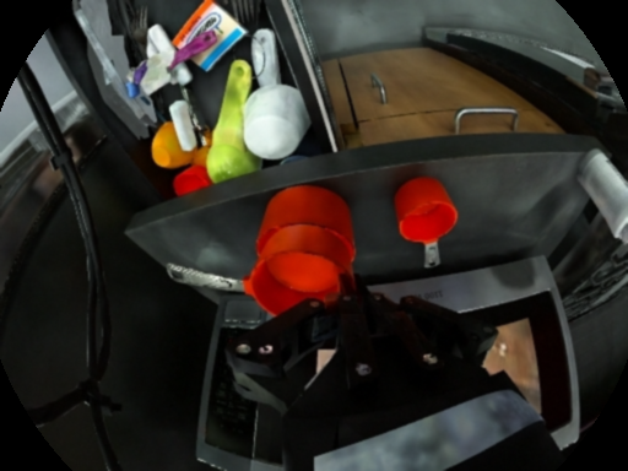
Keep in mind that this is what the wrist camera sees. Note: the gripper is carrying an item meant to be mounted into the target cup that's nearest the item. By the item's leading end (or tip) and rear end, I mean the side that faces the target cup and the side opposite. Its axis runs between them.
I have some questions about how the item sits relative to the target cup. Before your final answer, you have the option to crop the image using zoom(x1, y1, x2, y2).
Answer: zoom(200, 150, 380, 330)
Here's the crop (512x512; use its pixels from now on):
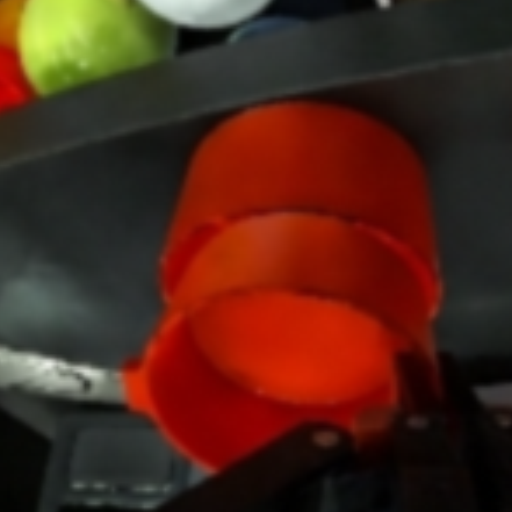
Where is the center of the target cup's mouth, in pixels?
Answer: [298, 299]
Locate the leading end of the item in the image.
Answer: [302, 318]
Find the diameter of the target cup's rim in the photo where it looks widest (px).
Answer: 268 px
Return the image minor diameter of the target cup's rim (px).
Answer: 145 px
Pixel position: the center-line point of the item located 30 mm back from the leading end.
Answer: [290, 395]
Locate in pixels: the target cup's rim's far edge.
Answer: [294, 360]
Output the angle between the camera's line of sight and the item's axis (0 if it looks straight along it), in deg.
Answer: 40°
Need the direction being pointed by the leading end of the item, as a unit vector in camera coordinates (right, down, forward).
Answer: [0.08, -0.55, 0.83]
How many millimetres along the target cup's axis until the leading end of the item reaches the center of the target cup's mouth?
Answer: 15.6 mm
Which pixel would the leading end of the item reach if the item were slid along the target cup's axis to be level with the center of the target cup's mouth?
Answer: [306, 272]
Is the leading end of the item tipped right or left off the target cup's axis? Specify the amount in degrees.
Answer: right, 3°
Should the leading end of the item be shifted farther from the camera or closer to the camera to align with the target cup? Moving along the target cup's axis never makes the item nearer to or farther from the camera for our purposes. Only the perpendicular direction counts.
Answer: farther
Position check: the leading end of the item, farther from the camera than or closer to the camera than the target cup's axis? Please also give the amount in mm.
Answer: closer, 15.1 mm
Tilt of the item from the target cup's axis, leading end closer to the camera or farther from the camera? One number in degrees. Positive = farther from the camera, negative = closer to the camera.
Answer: 19
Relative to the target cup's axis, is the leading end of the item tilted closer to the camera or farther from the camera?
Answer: farther
